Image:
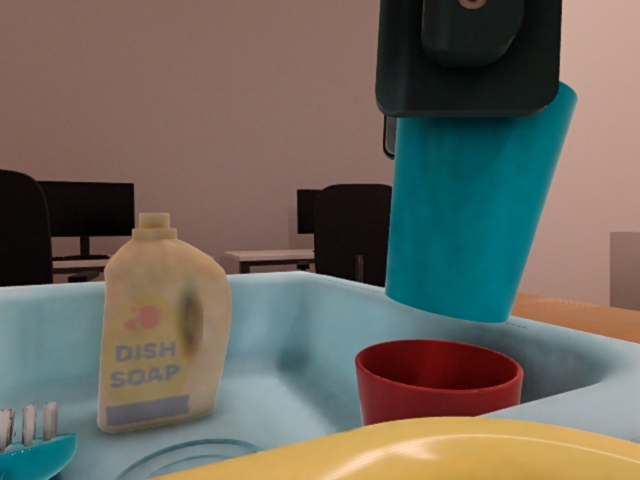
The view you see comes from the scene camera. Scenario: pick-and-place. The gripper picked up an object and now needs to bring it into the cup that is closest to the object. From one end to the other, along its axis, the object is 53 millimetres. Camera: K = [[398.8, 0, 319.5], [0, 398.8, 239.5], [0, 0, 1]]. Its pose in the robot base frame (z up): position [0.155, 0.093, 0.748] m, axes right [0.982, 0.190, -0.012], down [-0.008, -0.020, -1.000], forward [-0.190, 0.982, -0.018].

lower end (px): (443, 305)
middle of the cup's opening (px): (434, 360)
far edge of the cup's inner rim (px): (434, 340)
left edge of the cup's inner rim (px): (360, 354)
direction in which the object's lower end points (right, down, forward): [-0.16, 0.98, 0.05]

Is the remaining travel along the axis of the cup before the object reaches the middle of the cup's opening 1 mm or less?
no
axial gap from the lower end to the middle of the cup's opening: 15 mm
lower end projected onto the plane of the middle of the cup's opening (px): (444, 360)

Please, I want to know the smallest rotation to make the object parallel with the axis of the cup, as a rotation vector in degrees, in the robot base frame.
[0, -10, 0]

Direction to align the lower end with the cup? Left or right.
left

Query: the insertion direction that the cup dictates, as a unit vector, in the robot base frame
[0.00, 0.00, -1.00]

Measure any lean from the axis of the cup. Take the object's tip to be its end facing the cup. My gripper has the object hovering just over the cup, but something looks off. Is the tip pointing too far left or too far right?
Too far left.

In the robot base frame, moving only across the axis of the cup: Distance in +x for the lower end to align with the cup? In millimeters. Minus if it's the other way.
-2

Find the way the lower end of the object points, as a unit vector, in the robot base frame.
[-0.18, 0.00, -0.98]

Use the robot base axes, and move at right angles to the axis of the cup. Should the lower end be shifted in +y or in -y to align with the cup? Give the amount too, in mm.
0 mm
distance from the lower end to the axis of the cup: 2 mm
